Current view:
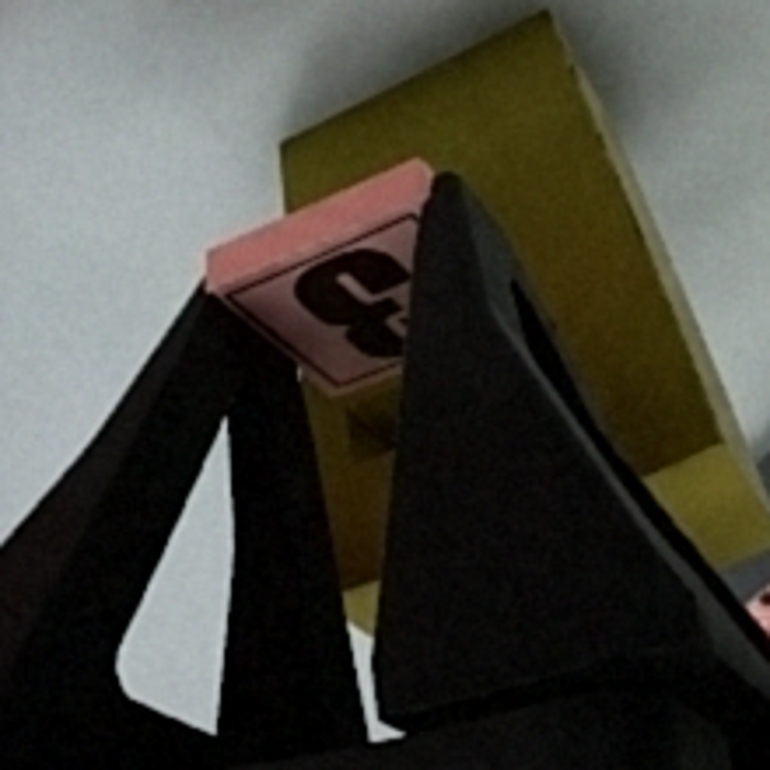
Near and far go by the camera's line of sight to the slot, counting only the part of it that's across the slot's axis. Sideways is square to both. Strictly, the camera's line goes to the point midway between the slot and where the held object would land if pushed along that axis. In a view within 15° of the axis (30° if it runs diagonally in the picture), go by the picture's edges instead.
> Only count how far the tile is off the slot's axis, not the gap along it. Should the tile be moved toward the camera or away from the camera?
away from the camera
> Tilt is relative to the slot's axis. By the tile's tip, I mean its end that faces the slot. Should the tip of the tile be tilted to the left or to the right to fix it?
The tip should be tilted to the left.
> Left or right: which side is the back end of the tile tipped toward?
Left
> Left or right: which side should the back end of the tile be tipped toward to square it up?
Right
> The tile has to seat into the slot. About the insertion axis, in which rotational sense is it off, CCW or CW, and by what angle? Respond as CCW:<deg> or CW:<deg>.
CW:4
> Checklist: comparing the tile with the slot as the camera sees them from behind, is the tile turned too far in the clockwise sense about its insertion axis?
Yes
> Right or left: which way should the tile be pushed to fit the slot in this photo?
It should be pushed to the left.
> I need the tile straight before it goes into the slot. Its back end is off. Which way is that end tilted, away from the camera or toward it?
Toward the camera.
